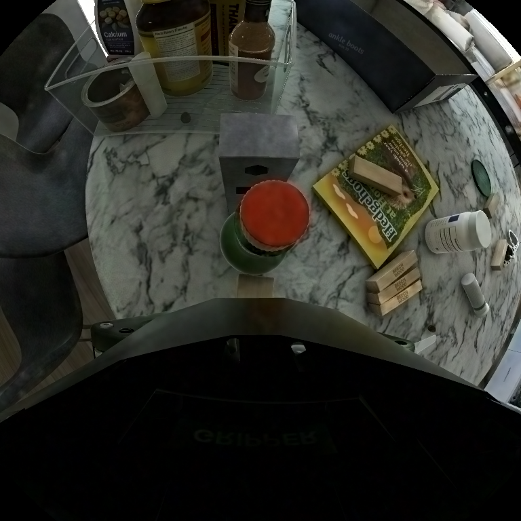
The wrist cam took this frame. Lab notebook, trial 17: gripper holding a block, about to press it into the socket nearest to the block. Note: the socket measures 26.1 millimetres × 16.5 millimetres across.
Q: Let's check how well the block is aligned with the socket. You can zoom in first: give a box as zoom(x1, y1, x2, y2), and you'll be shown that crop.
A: zoom(150, 130, 340, 320)
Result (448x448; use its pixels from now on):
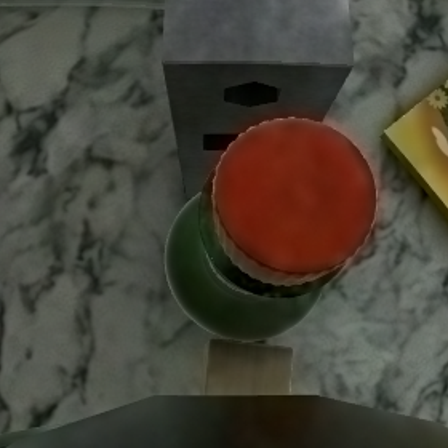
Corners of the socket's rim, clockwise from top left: [202, 133], [285, 134], [279, 150], [202, 150]
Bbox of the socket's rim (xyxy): [202, 133, 285, 150]
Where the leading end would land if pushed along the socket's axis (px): [243, 137]
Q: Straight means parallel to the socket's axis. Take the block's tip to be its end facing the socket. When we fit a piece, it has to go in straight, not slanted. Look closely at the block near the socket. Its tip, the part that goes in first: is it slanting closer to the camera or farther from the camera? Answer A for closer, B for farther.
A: B
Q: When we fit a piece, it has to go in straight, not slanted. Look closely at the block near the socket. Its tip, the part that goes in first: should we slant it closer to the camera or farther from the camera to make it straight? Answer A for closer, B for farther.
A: A
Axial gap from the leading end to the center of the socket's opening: 65.3 mm
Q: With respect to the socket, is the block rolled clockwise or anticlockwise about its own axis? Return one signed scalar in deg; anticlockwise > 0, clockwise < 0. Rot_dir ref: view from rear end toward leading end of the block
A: -7
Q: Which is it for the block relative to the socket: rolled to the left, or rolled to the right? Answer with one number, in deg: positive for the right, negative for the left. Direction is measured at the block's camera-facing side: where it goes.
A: 7
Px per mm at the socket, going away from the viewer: 1.0
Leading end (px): [247, 345]
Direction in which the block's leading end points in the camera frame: [0.08, -0.98, 0.21]
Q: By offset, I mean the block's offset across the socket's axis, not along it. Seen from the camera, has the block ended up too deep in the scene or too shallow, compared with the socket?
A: Too shallow
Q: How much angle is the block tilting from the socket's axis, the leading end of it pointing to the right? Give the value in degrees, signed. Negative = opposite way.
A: 6
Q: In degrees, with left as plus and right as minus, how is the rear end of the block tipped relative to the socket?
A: +6°
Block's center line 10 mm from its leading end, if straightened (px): [248, 378]
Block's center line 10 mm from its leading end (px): [245, 378]
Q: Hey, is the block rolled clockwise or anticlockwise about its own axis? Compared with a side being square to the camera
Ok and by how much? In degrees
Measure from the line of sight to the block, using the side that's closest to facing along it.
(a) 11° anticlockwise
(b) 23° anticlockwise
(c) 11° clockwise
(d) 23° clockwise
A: c
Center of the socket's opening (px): [242, 142]
